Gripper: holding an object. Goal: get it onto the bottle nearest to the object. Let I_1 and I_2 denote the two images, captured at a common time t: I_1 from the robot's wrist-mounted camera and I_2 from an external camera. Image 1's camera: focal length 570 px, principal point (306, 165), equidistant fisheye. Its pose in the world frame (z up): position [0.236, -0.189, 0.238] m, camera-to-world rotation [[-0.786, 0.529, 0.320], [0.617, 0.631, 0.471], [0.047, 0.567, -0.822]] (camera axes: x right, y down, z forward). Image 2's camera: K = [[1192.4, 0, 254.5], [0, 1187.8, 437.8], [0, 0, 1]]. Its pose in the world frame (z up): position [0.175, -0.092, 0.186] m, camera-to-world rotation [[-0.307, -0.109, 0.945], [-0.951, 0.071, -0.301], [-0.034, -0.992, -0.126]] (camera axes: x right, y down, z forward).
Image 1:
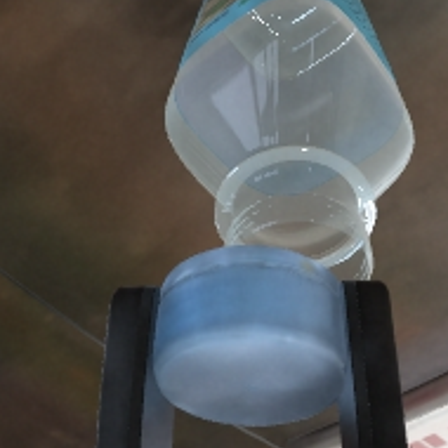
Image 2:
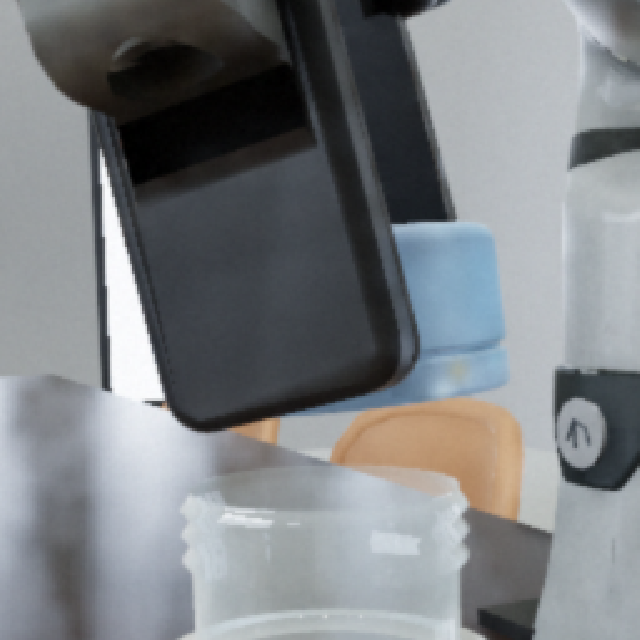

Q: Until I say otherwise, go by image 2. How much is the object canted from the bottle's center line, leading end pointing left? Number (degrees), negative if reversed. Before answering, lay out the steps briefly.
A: Leading end at (352, 399)
10 mm back along its center line: (342, 299)
If it were straight, that would be at (350, 298)
The difference has a component of 8.2 px left
At about 10.2 px/mm, that's 8.2 / 10.2 = 0.8 mm
Its tail end leans asin(0.8 / 10) = 5° that way, so its leading end points right
Final answer: -5

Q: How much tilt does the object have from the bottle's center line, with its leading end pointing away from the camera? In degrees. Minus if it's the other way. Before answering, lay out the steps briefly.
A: If it were straight, the object would be seen about 84° from end-on
It's seen about 86° from end-on
Its tail end leans 86 - 84 = 2° away from the camera, so its leading end points toward the camera
Final answer: -2

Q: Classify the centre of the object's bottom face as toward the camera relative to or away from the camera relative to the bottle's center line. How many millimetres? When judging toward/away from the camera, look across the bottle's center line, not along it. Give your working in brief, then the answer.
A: Image 2: leading end at (352, 399), bottle at (323, 491)
Image 1: leading end at (252, 305), bottle at (298, 273)
Let g be the gap along the axis, d the offset away from image 2's camera, and s the offset to the right in image 2
s ≈ 3.0 mm
In image 2 it looks 9.0 mm out along the axis: 0.99 g + 0.17 d = 9.0
In image 1 it looks -7.9 mm across the axis (right is positive): -0.97 d - 0.26 s = -7.9
Solving: g = 7.8 mm, d = 7.3 mm
Final answer: Away, 7.3 mm

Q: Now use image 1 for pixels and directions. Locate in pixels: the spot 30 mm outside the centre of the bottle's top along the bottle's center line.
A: (306, 421)

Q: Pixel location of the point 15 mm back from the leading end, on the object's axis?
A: (250, 384)

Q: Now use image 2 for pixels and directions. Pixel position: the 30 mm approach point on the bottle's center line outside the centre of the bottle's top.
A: (314, 167)

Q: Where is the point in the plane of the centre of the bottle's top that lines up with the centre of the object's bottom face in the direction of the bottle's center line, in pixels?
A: (354, 478)

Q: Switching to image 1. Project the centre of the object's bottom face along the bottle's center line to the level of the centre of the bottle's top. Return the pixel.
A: (253, 271)

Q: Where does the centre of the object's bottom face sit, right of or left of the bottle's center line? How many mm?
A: Left, 7.9 mm

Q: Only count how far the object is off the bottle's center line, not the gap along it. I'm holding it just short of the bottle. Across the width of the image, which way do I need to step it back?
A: To the right.

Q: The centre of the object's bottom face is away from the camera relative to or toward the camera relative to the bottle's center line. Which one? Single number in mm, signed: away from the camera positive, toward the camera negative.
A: -0.6
